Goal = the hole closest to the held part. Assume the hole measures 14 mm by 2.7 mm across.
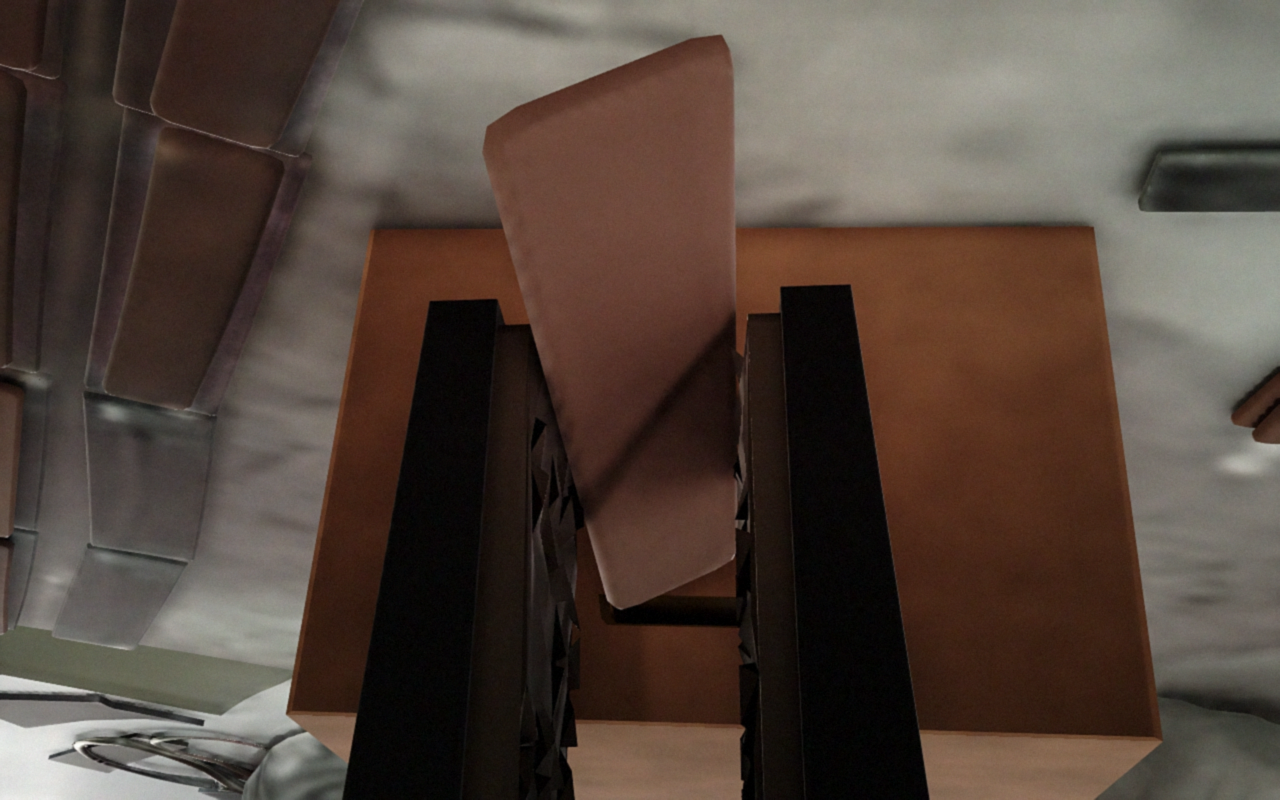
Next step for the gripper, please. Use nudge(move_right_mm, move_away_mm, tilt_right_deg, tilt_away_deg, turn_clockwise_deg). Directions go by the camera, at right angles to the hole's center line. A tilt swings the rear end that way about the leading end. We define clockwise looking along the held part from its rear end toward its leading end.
nudge(0.1, 0.5, 0, 0, 27)
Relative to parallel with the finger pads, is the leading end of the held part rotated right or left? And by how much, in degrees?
0°
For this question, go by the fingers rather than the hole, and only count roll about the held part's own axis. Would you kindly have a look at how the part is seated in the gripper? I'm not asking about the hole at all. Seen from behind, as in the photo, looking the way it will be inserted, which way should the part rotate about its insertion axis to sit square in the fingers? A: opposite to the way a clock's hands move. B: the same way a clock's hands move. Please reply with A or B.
B
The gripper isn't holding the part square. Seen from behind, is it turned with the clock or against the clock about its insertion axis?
It's turned against the clock.
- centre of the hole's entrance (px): [681, 611]
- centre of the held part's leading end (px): [676, 584]
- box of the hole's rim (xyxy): [608, 596, 754, 626]
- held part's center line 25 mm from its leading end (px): [660, 466]
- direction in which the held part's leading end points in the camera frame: [0.07, 0.46, 0.88]
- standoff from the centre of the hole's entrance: 8.9 mm
